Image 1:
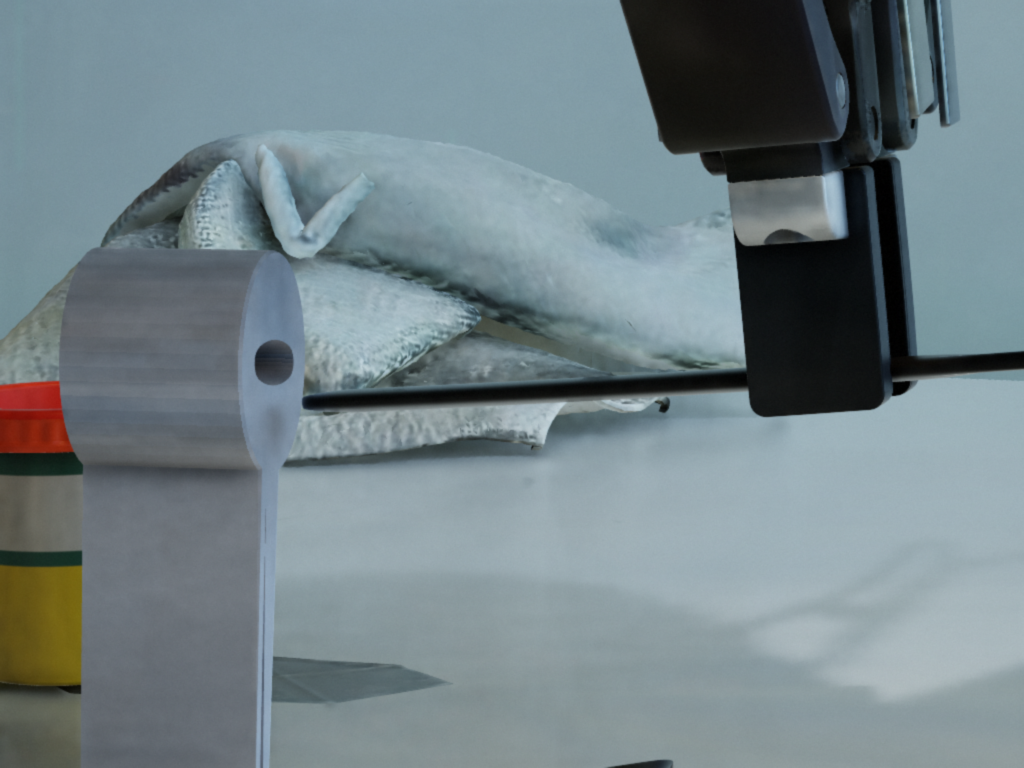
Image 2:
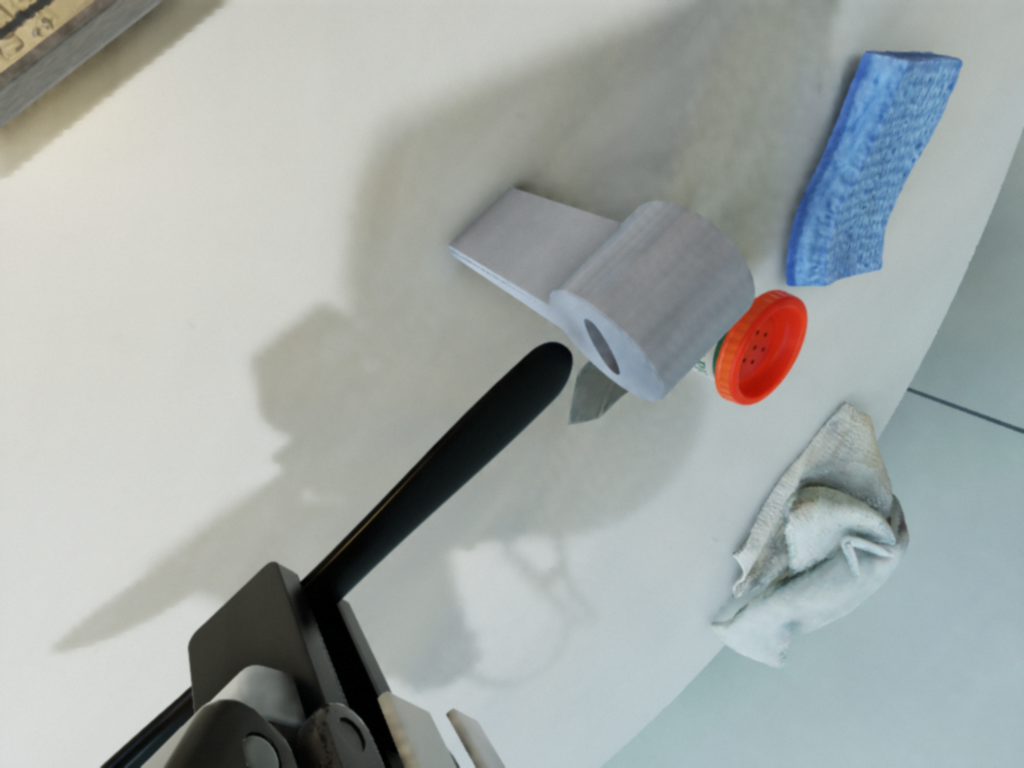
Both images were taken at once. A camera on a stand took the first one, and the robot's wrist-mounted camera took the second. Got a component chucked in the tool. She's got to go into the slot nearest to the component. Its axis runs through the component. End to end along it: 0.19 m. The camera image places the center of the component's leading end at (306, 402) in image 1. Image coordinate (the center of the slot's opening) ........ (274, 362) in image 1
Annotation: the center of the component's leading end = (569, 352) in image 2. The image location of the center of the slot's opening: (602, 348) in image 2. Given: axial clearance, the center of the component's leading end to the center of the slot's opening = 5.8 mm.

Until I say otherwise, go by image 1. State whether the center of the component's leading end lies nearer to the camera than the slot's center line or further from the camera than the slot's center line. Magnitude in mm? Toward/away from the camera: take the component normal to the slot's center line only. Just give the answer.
0.1 mm nearer
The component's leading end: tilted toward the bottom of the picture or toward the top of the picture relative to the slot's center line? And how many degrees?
4.8° down
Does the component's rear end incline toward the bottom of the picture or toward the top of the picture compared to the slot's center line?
Up
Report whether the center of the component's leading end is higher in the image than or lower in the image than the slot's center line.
Lower
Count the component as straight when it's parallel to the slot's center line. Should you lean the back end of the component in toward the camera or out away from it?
away
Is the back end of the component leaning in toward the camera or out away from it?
toward
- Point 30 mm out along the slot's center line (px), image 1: (447, 366)
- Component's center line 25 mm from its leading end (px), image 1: (445, 394)
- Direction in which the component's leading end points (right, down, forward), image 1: [-0.94, 0.06, 0.35]
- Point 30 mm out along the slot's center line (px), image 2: (517, 434)
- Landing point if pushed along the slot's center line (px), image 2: (584, 336)
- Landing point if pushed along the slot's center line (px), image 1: (273, 402)
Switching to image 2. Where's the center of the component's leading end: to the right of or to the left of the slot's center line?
Left
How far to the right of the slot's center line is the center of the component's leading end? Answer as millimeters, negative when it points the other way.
-5.3
